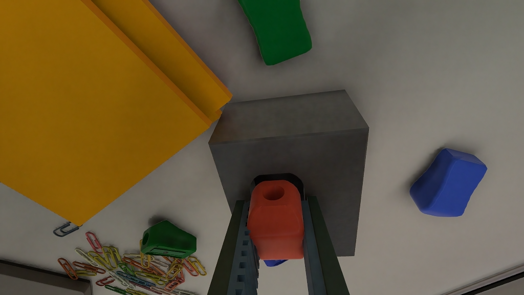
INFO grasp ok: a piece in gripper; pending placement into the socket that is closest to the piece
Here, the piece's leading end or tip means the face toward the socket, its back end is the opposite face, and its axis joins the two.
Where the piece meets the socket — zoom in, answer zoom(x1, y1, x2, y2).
zoom(200, 150, 330, 280)
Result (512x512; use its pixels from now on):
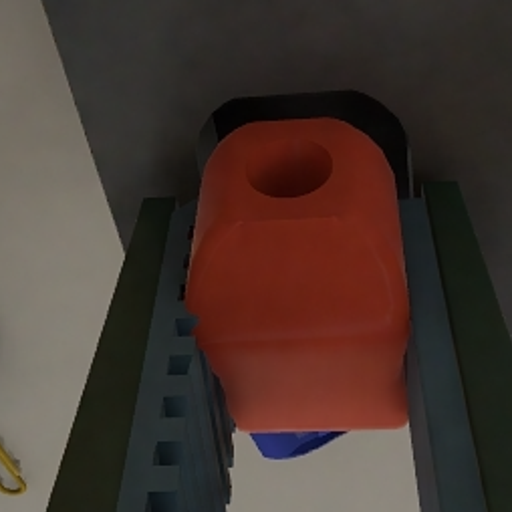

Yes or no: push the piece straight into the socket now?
No. Swing the piece's back end 3° to the far side, pivoting on its leading end. Then slide it straight in.

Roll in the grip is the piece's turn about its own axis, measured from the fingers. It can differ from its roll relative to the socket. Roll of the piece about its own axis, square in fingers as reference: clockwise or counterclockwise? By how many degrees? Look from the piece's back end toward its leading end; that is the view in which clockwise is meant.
1° counterclockwise

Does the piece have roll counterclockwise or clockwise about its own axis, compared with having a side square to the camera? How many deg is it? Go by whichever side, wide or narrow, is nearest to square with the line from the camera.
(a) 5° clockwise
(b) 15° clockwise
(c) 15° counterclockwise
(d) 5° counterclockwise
d
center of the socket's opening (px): [312, 224]
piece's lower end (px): [306, 247]
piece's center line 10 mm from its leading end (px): [306, 324]
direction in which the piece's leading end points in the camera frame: [0.06, -0.51, 0.86]
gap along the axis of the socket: 2.8 mm
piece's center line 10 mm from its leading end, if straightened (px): [305, 328]
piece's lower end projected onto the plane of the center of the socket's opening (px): [306, 227]
